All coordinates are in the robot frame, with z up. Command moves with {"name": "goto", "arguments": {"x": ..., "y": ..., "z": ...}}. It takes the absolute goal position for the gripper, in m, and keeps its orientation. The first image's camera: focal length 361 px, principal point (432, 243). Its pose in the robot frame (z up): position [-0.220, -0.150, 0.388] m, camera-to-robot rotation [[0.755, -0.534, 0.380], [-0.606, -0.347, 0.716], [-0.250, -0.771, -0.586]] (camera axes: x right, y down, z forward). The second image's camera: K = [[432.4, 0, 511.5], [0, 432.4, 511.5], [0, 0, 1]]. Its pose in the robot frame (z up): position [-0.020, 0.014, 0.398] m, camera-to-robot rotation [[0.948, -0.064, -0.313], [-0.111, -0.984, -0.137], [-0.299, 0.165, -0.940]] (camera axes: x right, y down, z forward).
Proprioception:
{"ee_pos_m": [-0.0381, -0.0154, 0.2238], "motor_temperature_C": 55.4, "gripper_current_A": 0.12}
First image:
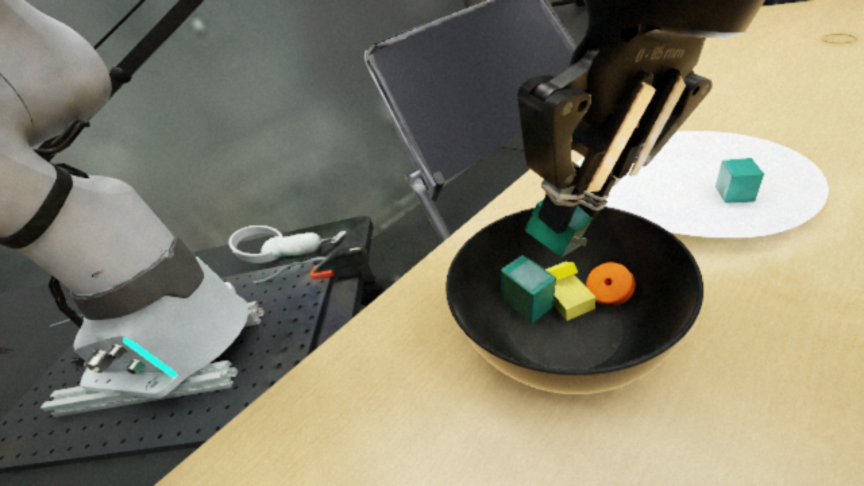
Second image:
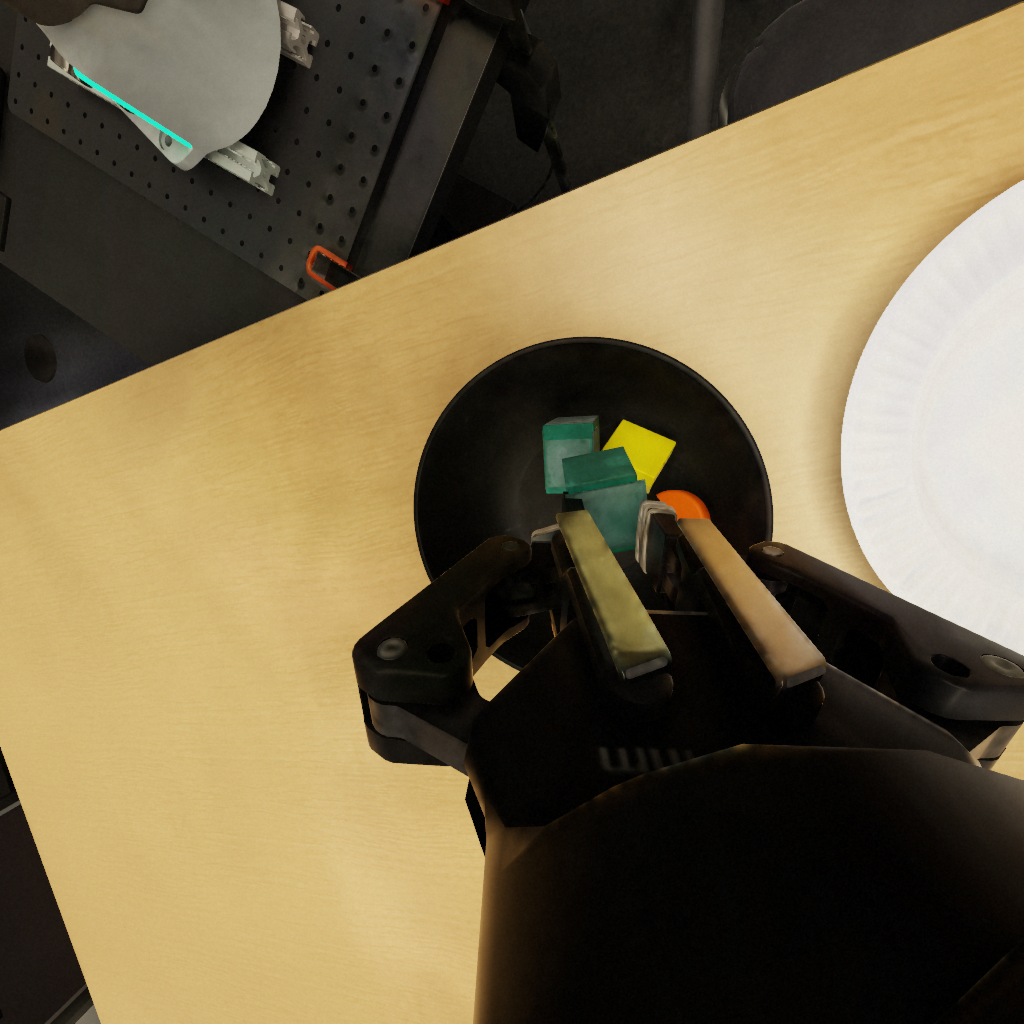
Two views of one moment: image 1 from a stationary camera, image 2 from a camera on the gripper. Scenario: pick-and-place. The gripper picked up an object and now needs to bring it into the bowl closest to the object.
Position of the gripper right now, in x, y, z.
[-0.0381, -0.0154, 0.2238]
